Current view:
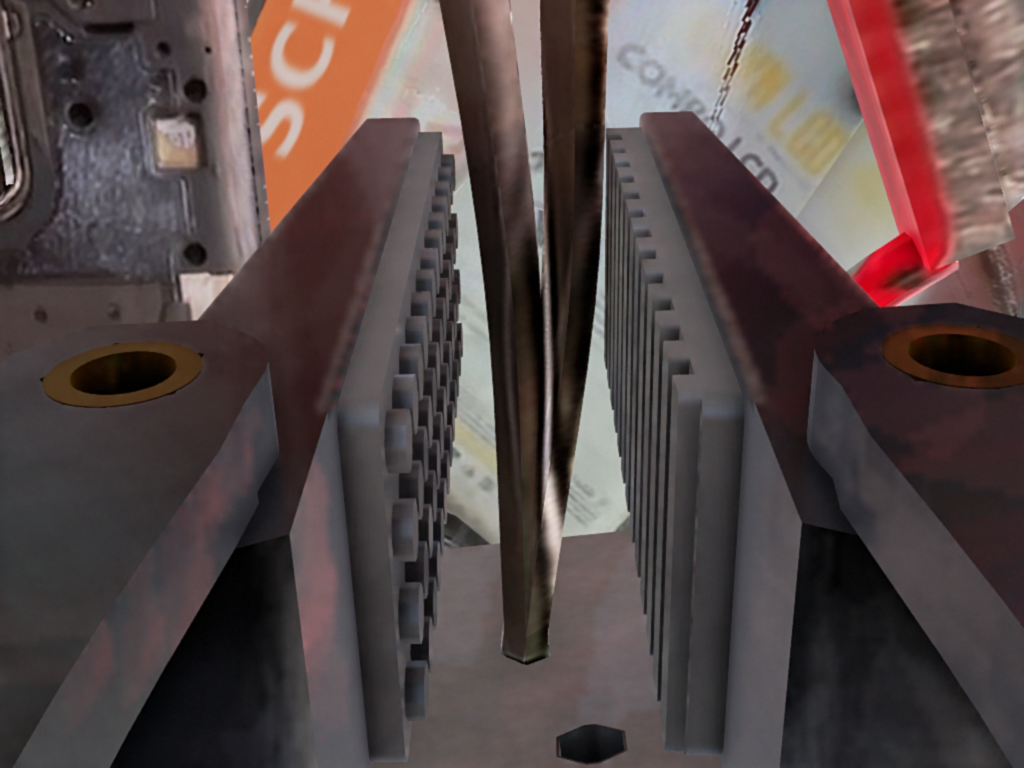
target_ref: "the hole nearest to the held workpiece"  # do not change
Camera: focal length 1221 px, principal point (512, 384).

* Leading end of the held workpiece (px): (525, 649)
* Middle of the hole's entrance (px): (591, 743)
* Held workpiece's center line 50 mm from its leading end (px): (534, 188)
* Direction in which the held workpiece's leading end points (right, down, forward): [-0.01, 0.89, 0.45]
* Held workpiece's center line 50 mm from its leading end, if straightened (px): (463, 172)
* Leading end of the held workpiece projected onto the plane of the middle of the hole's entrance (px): (537, 746)
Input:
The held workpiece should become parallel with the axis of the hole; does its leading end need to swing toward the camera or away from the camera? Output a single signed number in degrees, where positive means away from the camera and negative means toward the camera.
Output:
-10
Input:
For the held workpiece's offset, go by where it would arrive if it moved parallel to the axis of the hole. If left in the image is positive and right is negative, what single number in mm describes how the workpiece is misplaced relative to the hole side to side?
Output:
+5.7 mm
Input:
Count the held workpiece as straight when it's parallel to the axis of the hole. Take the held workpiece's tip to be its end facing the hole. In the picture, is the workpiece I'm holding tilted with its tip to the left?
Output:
Yes
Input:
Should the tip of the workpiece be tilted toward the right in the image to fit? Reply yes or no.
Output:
yes
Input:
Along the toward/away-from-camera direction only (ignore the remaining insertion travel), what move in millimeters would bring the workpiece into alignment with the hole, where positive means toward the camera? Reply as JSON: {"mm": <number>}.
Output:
{"mm": 0.7}
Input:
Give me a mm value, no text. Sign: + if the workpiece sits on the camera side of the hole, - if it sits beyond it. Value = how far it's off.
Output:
-0.7
